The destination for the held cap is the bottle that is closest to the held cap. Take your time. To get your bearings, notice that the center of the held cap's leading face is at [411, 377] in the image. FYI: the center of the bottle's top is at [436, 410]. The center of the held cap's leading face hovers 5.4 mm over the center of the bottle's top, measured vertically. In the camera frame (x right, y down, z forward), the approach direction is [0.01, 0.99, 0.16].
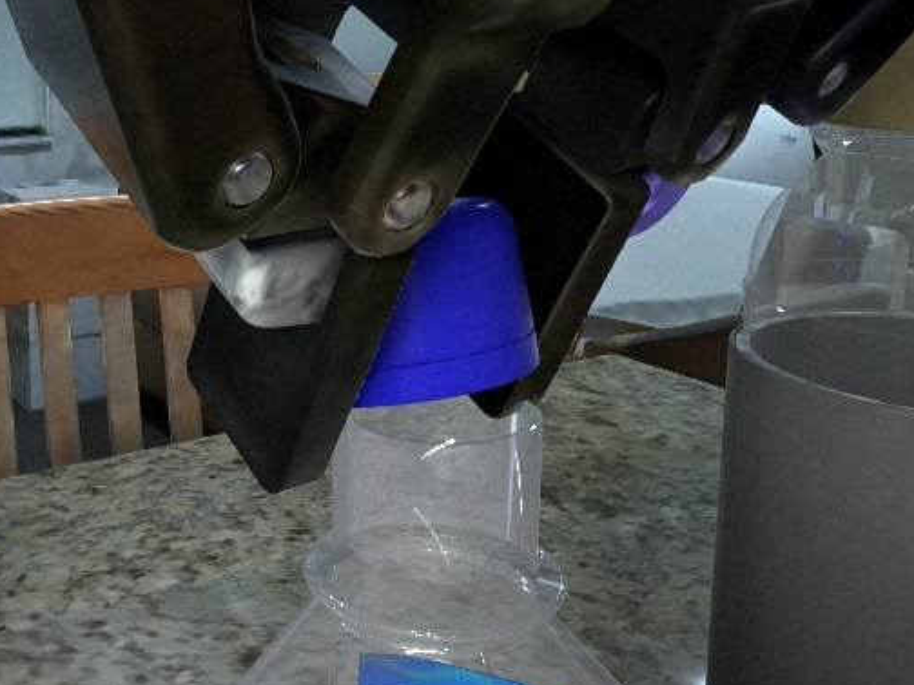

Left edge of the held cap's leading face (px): [287, 392]
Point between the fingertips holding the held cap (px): [362, 392]
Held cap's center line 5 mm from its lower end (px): [404, 335]
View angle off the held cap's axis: 79°
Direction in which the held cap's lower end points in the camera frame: [0.16, 0.99, 0.02]
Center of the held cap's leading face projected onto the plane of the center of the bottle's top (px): [410, 420]
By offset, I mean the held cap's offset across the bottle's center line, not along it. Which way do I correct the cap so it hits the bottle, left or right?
right
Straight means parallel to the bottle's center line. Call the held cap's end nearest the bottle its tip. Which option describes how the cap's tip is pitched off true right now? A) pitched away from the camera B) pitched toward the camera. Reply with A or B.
B
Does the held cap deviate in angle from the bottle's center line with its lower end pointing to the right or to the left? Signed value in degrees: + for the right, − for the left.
10
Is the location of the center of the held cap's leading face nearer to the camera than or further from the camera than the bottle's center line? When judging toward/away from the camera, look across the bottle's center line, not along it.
Nearer
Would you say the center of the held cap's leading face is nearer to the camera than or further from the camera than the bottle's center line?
Nearer
